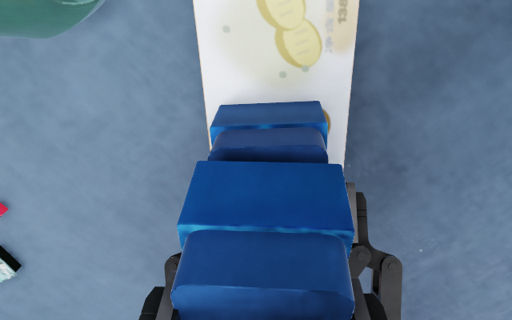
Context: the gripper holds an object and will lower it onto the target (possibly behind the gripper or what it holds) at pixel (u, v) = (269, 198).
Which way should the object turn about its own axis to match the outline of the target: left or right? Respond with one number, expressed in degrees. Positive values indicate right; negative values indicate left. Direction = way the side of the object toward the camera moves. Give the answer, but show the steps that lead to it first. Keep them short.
Across its leading end, its midline runs from [203, 211] to [333, 215]
Matched to the target, that would run from [204, 213] to [334, 212]
So it's rolled about 3° right
=> -3

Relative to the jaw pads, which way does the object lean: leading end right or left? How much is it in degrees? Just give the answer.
right, 2 degrees

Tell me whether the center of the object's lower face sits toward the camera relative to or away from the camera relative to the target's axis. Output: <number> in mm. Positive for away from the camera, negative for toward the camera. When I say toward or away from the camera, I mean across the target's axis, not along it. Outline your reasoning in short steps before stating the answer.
Leading end at [268, 213], target at [269, 198]
Gap along the axis ≈ 10.0 mm
Pushed straight on, it lands at [268, 201]
Its miss has a component of 3.4 px away from the camera
Scale that way ≈ 1.63 px/mm
Offset = 3.4 / 1.63 = 2.1 mm
=> 2.1

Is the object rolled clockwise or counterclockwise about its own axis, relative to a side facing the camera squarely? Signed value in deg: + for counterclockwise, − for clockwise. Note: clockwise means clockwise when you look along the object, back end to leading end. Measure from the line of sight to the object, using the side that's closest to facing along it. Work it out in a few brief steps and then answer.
Across its leading end, its midline runs from [203, 211] to [333, 215]
Square to the camera, that would run from [203, 209] to [333, 216]
So it's rolled about 2° counterclockwise
=> 2

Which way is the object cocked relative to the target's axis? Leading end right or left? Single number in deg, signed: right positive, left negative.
0

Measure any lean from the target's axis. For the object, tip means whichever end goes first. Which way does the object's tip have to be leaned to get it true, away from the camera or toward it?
Away

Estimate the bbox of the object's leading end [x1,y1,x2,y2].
[195, 159, 342, 256]

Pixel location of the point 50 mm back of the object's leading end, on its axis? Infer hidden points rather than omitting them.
[263, 310]

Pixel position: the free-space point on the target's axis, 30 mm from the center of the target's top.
[267, 236]

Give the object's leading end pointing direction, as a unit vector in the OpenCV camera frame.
[0.06, -0.61, 0.79]

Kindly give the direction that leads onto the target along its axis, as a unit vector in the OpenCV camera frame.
[0.06, -0.45, 0.89]

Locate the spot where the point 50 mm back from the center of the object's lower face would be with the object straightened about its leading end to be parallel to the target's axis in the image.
[264, 294]

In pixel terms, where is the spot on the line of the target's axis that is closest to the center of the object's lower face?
[268, 209]

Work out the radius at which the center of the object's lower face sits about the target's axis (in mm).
2.1 mm
